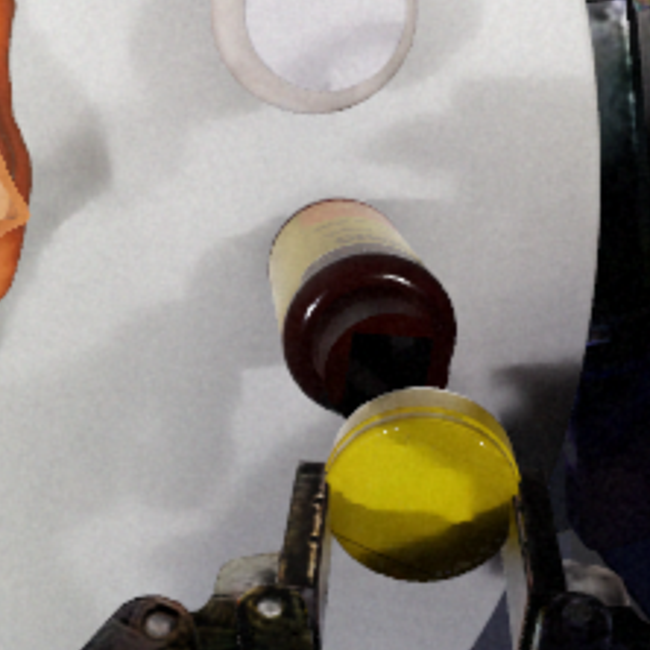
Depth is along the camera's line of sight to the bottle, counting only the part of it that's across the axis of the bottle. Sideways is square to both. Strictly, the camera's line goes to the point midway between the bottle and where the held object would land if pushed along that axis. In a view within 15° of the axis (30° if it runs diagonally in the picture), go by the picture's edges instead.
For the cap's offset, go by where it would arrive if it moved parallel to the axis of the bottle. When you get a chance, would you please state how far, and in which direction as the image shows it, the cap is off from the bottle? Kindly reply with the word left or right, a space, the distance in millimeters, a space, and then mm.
left 2 mm
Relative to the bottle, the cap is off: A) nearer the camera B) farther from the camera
B
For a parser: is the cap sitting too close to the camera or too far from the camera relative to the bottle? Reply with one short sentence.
It is too far from the camera.
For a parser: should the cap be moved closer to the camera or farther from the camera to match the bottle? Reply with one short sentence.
It should be moved closer to the camera.
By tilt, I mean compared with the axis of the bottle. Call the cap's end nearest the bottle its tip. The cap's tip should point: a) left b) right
a
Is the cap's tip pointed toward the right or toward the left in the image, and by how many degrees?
Toward the right, 13.0°
